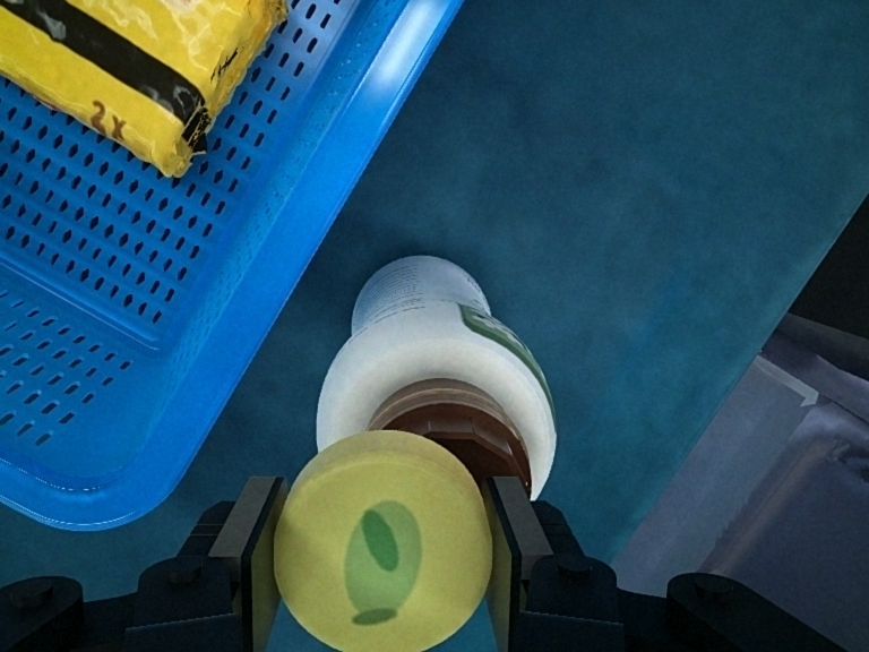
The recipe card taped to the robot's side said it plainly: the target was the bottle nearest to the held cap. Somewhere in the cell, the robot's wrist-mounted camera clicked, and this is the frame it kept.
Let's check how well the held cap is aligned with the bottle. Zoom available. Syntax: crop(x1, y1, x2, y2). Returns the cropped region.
crop(150, 192, 610, 652)
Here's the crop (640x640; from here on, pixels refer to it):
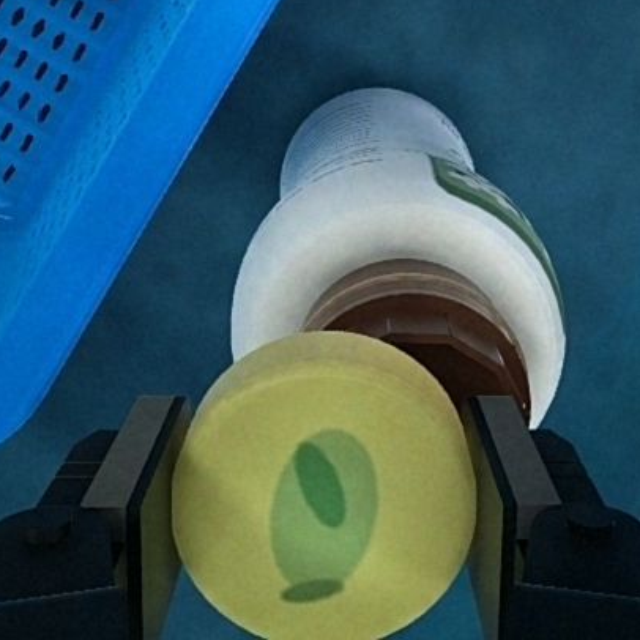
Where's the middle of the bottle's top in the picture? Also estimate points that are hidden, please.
(414, 442)
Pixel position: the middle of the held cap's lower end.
(327, 462)
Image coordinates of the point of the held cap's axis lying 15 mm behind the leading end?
(324, 511)
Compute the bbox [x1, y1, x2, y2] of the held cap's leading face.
[186, 328, 465, 590]
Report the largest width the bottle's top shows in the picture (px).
231 px
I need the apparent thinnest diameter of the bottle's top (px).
215 px
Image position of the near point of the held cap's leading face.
(319, 327)
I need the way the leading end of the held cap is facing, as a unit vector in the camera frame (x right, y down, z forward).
[-0.04, -0.17, 0.98]
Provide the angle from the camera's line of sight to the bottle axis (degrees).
24.0°
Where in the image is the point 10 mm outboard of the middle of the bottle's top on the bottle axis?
(418, 473)
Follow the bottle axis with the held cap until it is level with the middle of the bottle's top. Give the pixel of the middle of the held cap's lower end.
(327, 450)
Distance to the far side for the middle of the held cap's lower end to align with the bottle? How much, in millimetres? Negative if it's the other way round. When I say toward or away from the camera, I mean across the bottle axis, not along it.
-0.5
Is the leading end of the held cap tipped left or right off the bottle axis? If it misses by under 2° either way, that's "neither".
neither
